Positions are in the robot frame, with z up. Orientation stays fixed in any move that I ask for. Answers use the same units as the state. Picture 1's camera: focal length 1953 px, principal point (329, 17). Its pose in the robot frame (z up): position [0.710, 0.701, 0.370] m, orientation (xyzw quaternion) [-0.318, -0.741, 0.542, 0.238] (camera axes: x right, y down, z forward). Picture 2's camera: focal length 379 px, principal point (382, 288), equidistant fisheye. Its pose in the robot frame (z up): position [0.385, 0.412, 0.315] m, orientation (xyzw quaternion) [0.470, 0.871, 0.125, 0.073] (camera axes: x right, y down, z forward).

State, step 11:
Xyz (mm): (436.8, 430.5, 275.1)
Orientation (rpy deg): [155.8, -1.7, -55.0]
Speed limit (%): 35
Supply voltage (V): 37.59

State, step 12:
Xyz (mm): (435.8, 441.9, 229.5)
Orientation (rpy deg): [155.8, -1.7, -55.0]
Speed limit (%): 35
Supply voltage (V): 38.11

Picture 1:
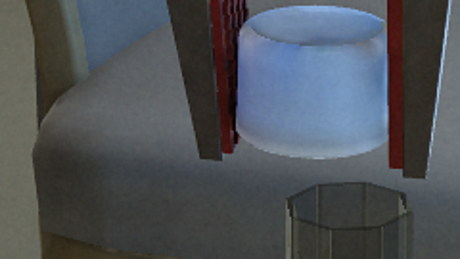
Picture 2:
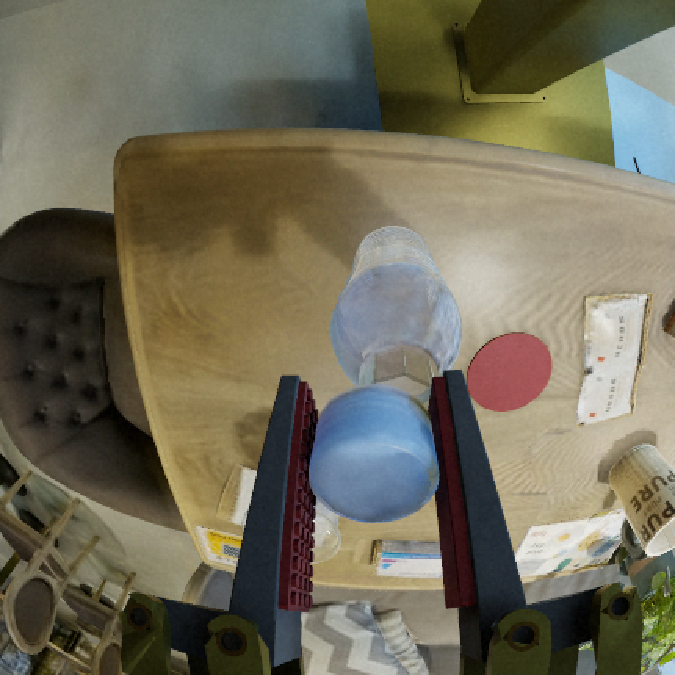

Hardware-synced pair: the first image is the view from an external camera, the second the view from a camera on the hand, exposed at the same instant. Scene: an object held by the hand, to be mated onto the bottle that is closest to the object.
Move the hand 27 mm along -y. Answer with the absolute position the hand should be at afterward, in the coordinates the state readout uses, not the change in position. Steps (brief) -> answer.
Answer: Now at (435.8, 441.9, 229.5)
Move by (0.0, -27.0, 0.0)
x: 435.8 + 0.0 = 435.8
y: 441.9 - 27.0 = 414.9
z: 229.5 + 0.0 = 229.5
=> (435.8, 414.9, 229.5)

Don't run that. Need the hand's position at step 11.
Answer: (436.8, 430.5, 275.1)

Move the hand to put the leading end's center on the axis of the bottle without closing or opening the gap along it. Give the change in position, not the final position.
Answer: (-2.1, 7.6, 0.0)
